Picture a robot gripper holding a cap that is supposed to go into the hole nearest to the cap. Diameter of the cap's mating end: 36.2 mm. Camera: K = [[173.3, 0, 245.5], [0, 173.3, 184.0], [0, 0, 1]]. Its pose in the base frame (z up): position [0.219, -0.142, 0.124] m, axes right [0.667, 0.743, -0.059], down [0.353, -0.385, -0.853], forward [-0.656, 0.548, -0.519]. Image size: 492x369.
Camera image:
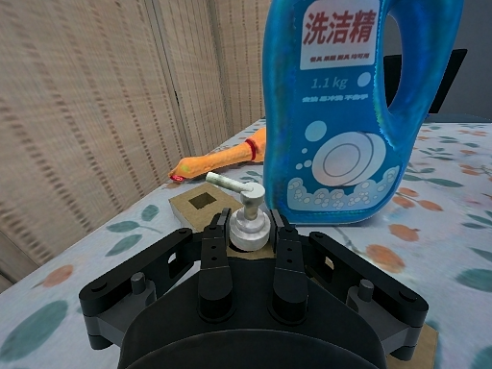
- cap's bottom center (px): [249, 233]
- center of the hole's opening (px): [245, 235]
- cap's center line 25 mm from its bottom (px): [250, 215]
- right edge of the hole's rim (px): [265, 234]
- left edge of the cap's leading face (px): [229, 233]
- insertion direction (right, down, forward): [0.06, 0.85, 0.52]
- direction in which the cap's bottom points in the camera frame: [-0.04, 0.78, 0.63]
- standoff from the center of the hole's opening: 3.0 mm
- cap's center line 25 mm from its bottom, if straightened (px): [247, 212]
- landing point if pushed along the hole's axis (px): [249, 235]
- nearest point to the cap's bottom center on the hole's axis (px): [245, 233]
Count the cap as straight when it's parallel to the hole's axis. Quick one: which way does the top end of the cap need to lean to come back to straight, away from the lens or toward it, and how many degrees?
Away from the lens, 8°
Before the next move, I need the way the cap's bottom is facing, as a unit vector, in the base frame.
[-0.17, 0.01, -0.99]
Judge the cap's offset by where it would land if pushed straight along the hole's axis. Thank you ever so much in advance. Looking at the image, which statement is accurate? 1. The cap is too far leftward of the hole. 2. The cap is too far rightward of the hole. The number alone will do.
2
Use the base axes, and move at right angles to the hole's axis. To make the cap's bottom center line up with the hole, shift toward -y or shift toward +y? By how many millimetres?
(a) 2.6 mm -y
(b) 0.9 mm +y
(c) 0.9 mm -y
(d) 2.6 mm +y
a
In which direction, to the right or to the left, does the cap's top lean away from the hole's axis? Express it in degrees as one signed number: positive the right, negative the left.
5
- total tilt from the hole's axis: 10°
